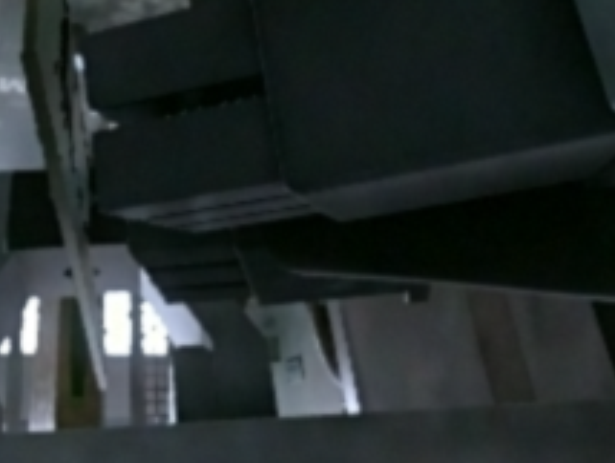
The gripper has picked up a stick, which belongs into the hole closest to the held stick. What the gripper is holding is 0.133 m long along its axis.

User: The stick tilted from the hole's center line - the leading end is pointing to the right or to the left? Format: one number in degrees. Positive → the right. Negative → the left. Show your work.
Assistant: Leading end at x=103, y=330
50 mm back along its center line: x=89, y=253
If it were straight, that would be at x=157, y=284
The difference has a component of 66.0 px to the left
At about 4.73 px/mm, that's 66.0 / 4.73 = 14.0 mm
Its rear end leans asin(14.0 / 50) = 16° that way, so its leading end points to the right
Answer: 16

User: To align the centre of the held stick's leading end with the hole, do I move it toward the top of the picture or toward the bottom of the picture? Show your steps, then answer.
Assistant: Leading end at x=103, y=330, hole at x=78, y=341
Gap along the axis ≈ 33.3 mm
Pushed straight in, it lands at x=79, y=351
Its miss has a component of 9.3 px toward the bottom of the picture
Scale that way ≈ 3.35 px/mm
Offset = 9.3 / 3.35 = 2.8 mm
Answer: Up

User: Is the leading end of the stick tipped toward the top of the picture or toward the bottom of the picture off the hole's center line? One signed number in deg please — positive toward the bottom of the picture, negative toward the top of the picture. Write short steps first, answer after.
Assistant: Leading end at x=103, y=330
50 mm back along its center line: x=89, y=253
If it were straight, that would be at x=157, y=284
The difference has a component of 28.9 px toward the top of the picture
At about 4.75 px/mm, that's 28.9 / 4.75 = 6.1 mm
Its rear end leans asin(6.1 / 50) = 7° that way, so its leading end points toward the bottom of the picture
Answer: 7
